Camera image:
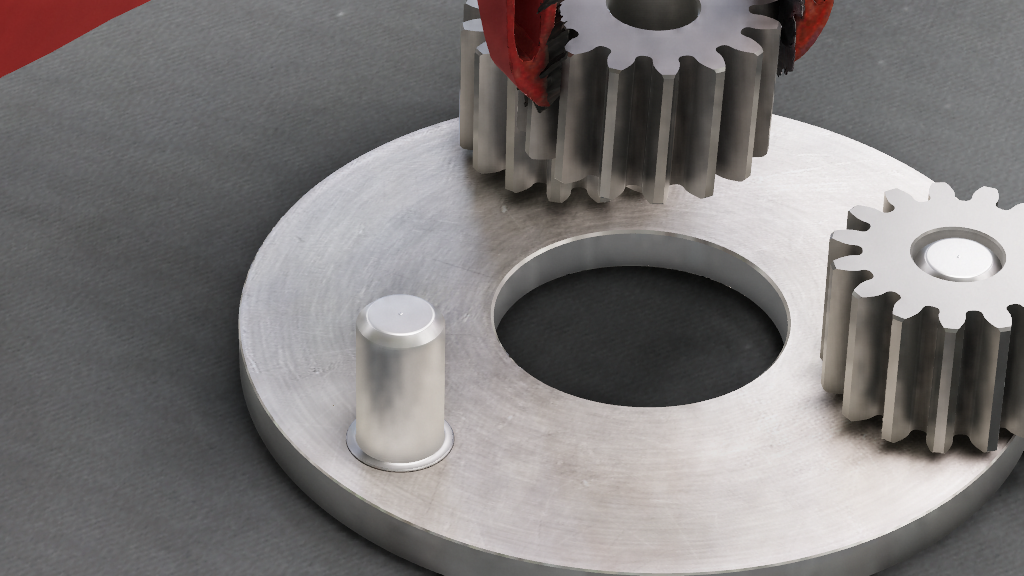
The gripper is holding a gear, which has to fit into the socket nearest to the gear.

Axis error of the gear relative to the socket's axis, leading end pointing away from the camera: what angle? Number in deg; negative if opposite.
+1

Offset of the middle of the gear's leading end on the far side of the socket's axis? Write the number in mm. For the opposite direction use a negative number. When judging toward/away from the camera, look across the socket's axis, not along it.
+6.2

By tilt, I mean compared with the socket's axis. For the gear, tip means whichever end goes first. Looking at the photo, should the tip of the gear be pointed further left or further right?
It should be pointed further right.

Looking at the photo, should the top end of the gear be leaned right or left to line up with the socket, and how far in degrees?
Left, 2°
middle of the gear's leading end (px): (642, 132)
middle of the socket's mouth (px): (641, 315)
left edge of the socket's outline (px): (492, 308)
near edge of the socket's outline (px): (636, 406)
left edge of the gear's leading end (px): (516, 123)
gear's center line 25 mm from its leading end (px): (653, 6)
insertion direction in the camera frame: [-0.02, 0.81, 0.59]
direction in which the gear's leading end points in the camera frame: [-0.05, 0.80, 0.59]
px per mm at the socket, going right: 5.8
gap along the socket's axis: 33.5 mm
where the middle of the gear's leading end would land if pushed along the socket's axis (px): (635, 294)
